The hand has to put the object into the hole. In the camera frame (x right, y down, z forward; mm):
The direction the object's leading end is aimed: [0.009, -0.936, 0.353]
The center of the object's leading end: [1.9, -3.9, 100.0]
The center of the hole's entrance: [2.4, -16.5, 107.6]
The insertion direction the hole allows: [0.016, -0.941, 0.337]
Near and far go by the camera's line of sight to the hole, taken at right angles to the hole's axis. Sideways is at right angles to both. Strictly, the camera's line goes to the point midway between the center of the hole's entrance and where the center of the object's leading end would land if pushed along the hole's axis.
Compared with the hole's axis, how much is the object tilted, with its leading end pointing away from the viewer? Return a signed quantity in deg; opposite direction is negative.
+1
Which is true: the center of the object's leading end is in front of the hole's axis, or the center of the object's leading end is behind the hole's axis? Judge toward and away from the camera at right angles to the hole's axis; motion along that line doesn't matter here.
In front
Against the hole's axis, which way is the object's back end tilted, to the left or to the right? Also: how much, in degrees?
0°
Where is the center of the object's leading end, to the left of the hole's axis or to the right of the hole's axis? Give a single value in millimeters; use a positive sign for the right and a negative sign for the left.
-0.2
